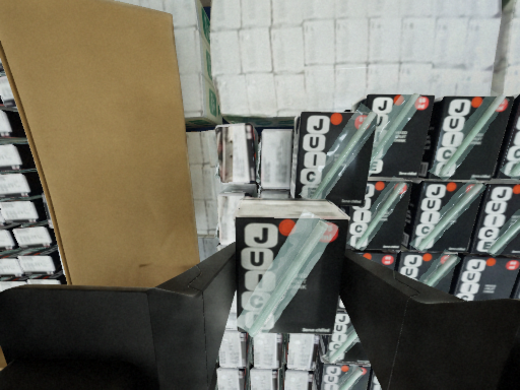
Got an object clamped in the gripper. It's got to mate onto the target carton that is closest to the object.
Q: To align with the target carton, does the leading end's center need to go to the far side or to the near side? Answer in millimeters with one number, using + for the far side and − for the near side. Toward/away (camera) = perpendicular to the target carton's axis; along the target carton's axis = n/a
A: 3.1
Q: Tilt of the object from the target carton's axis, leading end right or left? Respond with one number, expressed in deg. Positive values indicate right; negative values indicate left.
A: -2
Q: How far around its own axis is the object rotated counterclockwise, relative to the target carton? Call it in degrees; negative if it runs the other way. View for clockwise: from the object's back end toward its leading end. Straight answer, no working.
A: 1
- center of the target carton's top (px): (276, 218)
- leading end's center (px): (281, 245)
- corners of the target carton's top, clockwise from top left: (259, 190), (296, 192), (292, 245), (258, 243)
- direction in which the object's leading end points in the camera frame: [0.02, -0.25, 0.97]
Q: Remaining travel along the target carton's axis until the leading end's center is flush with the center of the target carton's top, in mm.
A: Unclear at this size: about 49 to 68 mm. A closer look would help.
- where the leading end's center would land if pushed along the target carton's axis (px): (278, 215)
